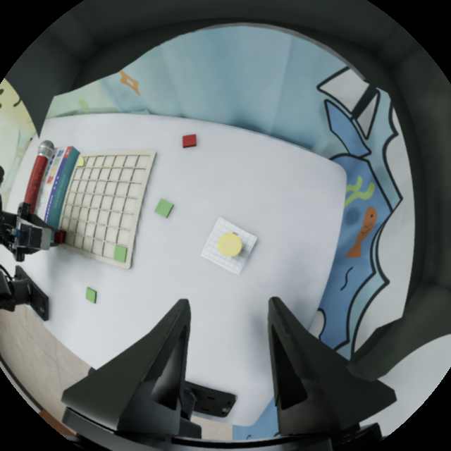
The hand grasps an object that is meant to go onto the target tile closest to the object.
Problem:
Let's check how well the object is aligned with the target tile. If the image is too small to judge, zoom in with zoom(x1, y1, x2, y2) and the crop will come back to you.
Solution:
zoom(10, 180, 110, 280)
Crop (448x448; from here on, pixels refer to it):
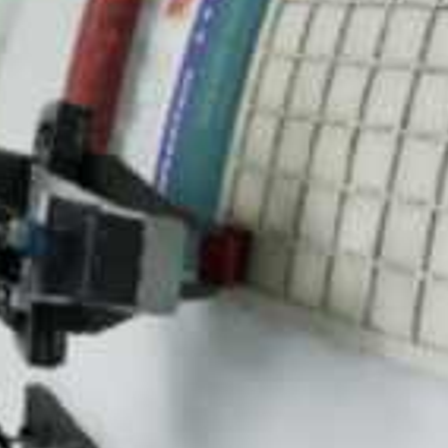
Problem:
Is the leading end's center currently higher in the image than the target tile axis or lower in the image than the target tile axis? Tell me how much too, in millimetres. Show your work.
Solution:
Leading end at (220, 261), target tile at (230, 253)
Gap along the axis ≈ 11.8 mm
Pushed straight on, it lands at (237, 263)
Its miss has a component of 8.7 px toward the bottom of the picture
Scale that way ≈ 2.1 px/mm
Offset = 8.7 / 2.1 = 4.1 mm
So: lower, 4.1 mm
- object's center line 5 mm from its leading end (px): (212, 260)
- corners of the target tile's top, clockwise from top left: (221, 224), (248, 231), (241, 284), (214, 275)
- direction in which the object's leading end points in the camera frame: [-0.01, 0.14, 0.99]
